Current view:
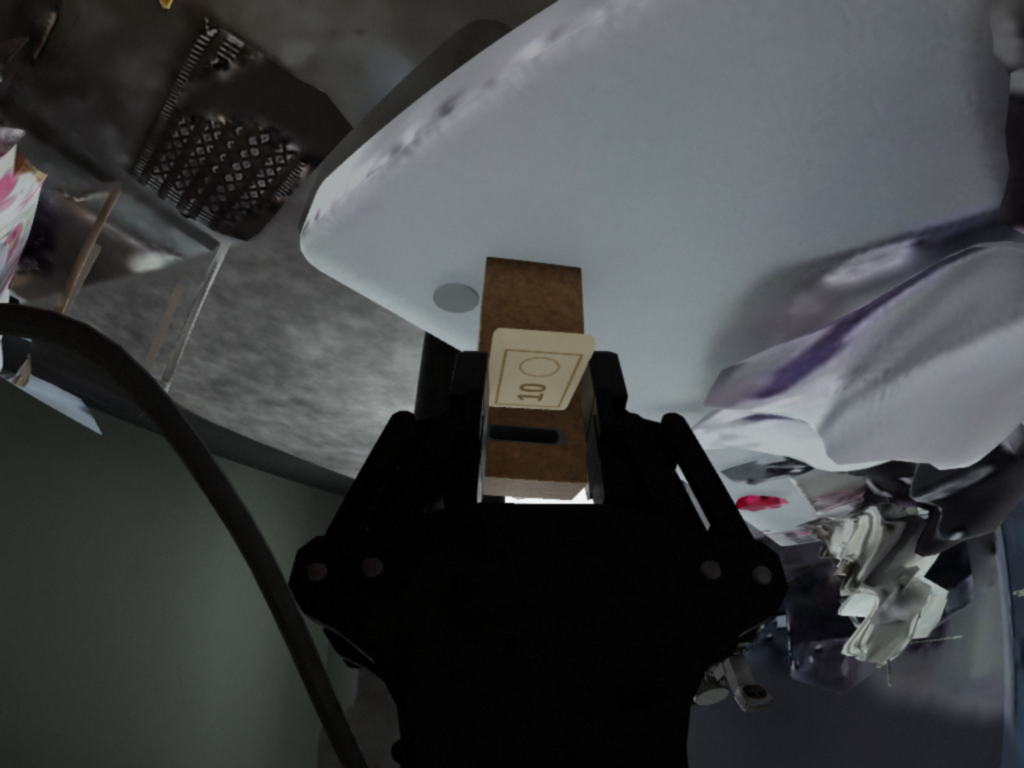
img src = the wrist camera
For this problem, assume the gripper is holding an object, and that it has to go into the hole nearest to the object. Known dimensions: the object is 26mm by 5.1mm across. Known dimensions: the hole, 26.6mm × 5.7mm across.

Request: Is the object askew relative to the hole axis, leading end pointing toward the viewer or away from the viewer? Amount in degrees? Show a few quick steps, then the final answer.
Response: If it were straight, the object would be seen about 26° from end-on
It's seen about 27° from end-on
Its tail end leans 27 - 26 = 1° away from the viewer, so its leading end points toward the viewer
=> Toward, 1 degree

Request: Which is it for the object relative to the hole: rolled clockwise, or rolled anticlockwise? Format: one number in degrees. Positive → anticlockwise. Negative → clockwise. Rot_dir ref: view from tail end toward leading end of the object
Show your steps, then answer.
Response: Across its leading end, its midline runs from (484, 400) to (566, 405)
Matched to the hole, that would run from (484, 399) to (566, 406)
So it's rolled about 2° anticlockwise
=> 2

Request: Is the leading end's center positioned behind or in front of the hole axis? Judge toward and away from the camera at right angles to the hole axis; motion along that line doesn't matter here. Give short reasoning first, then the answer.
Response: Leading end at (525, 403), hole at (524, 434)
Gap along the axis ≈ 37.5 mm
Pushed straight in, it lands at (510, 444)
Its miss has a component of 13.9 px toward the viewer
Scale that way ≈ 2.45 px/mm
Offset = 13.9 / 2.45 = 5.7 mm
=> In front
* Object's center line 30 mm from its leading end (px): (541, 353)
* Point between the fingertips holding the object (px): (536, 371)
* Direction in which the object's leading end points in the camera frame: [-0.11, 0.46, 0.88]
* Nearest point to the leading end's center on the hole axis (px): (541, 391)
